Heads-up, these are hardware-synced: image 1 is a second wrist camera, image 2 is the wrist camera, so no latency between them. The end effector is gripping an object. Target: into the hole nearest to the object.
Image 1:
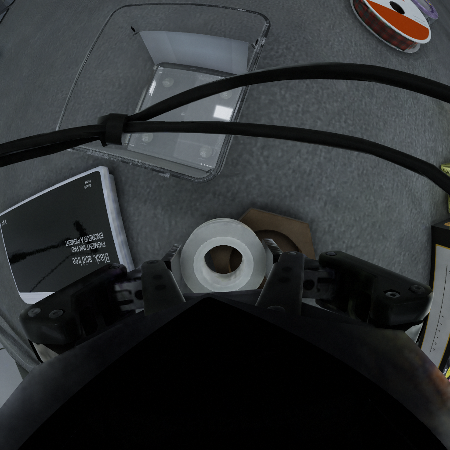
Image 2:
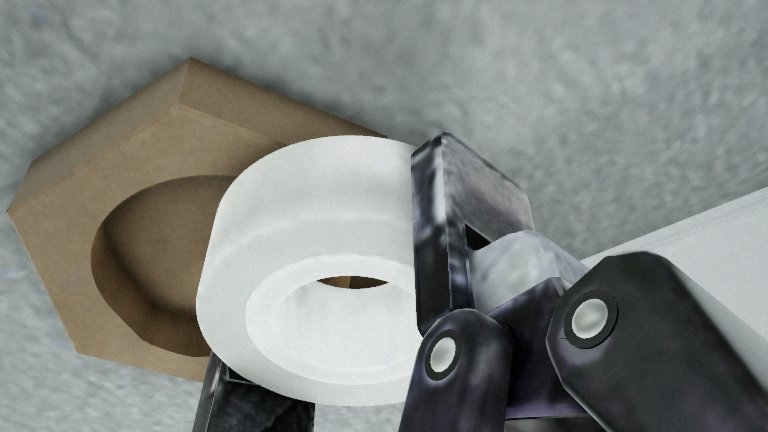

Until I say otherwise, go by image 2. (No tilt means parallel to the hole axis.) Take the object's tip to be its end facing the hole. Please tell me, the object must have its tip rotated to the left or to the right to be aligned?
To the left.
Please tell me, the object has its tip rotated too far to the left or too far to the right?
Too far to the right.
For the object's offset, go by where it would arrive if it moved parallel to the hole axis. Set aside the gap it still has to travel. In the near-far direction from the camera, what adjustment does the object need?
Move it farther from the camera.
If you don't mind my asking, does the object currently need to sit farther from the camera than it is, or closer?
farther
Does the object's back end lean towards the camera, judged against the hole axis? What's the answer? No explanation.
no
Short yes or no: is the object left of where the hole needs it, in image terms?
No
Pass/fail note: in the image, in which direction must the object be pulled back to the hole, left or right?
Left
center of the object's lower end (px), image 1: x=224, y=256
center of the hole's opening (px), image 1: x=266, y=265
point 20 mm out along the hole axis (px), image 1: x=269, y=275
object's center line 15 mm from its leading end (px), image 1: x=225, y=263
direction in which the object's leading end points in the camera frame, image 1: [-0.01, -0.16, 0.99]
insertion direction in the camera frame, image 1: [0.07, -0.14, 0.99]
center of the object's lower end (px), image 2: x=351, y=247
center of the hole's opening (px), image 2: x=221, y=278
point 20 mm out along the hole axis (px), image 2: x=211, y=352
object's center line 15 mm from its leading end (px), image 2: x=348, y=308
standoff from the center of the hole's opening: 8.2 mm
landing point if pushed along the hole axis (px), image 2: x=349, y=219
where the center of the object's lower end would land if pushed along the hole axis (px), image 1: x=225, y=252
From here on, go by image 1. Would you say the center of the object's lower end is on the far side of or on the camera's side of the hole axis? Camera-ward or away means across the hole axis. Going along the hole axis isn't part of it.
camera's side
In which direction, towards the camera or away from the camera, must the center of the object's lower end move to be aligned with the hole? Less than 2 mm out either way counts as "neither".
away
